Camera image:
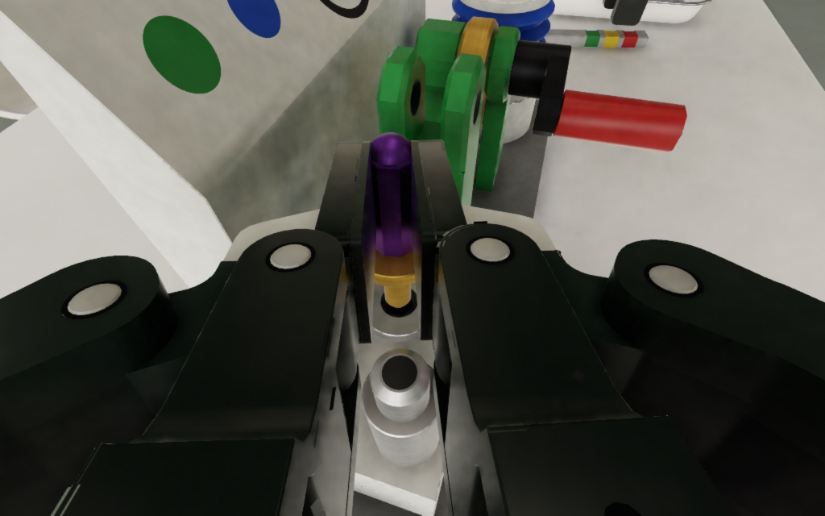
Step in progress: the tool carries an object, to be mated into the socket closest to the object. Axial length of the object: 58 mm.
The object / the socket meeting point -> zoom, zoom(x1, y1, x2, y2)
zoom(330, 240, 470, 380)
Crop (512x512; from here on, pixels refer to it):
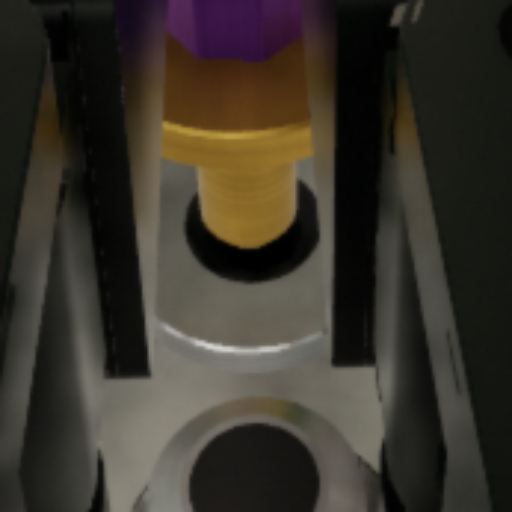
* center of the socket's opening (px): (253, 222)
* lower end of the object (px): (249, 225)
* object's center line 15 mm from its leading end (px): (244, 115)
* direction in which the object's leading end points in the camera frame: [0.00, 0.65, 0.76]
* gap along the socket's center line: 8.2 mm
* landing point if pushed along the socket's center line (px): (254, 274)
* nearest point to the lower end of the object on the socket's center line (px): (248, 172)
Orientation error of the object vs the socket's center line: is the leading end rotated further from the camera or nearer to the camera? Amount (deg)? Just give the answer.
2.1° nearer
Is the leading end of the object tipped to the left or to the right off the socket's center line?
left
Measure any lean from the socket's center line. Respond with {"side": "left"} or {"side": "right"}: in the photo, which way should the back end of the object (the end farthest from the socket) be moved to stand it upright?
{"side": "left"}
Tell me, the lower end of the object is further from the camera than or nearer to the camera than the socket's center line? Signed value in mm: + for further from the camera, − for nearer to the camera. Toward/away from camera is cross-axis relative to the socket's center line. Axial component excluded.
-5.4
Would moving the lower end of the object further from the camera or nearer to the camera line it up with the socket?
further
